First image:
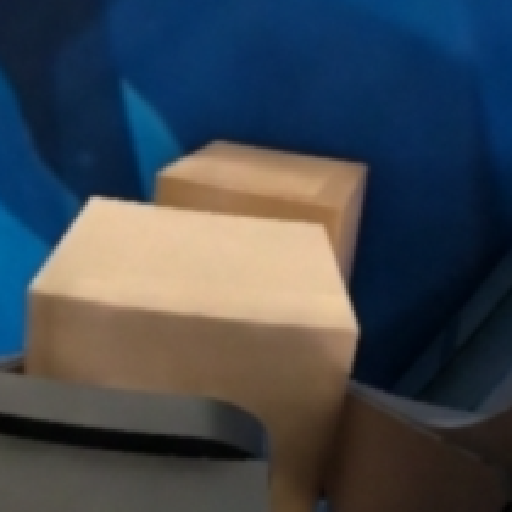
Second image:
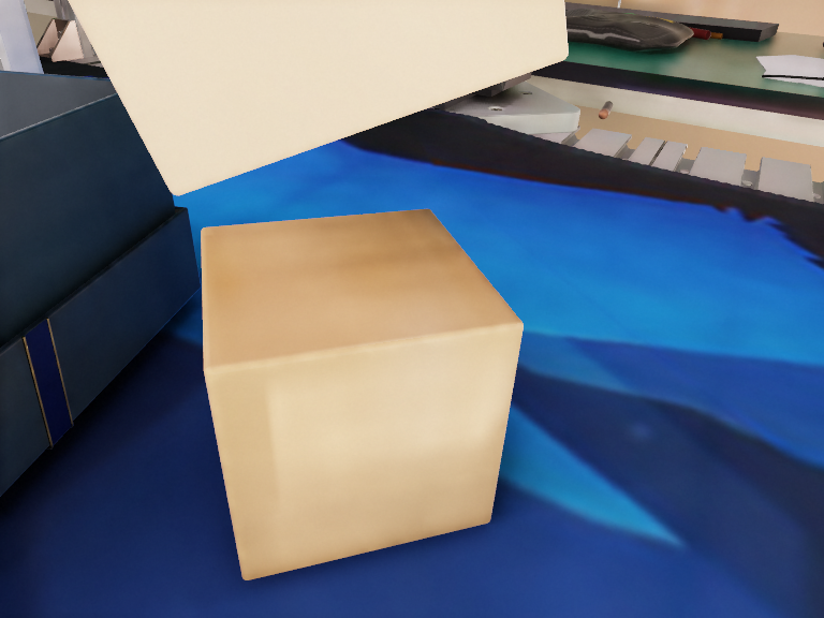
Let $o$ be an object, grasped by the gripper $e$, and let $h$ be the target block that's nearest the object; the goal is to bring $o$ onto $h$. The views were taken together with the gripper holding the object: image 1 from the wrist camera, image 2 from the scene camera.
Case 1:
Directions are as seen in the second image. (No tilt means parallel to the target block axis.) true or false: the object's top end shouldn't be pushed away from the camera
false
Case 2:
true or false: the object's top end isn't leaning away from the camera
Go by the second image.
true
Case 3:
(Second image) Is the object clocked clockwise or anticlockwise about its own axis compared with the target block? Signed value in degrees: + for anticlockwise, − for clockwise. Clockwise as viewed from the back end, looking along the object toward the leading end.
0
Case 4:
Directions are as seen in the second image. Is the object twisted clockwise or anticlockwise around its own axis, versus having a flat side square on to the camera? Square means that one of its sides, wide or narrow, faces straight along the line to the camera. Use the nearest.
anticlockwise
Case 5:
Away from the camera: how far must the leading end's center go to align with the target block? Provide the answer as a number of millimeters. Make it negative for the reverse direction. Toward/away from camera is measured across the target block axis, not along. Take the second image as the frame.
3.6
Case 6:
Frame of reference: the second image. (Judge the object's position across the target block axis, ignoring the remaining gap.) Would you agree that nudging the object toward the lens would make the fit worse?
Yes
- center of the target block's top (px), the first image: [235, 277]
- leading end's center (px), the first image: [194, 317]
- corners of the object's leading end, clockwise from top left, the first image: [91, 196], [324, 223], [289, 419], [76, 392]
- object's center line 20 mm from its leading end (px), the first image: [189, 352]
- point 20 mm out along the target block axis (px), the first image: [214, 300]
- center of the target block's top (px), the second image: [344, 269]
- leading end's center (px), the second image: [338, 81]
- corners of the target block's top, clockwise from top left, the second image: [199, 226], [430, 206], [528, 323], [201, 371]
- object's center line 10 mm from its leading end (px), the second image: [320, 22]
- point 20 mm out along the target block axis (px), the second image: [342, 182]
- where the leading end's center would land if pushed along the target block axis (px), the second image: [343, 277]
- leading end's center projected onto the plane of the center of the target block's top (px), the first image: [239, 267]
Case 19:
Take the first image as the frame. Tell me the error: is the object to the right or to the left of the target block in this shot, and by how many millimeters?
To the right, 1.2 millimeters
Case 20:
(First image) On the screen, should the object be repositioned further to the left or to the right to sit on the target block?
It should be repositioned further to the left.
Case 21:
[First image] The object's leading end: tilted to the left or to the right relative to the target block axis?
left
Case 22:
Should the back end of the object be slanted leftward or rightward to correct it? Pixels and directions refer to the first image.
It should be slanted leftward.
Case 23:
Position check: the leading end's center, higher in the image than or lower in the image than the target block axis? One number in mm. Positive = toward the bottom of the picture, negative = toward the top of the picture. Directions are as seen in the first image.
-3.4
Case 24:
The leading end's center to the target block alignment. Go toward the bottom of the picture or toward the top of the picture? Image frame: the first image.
down
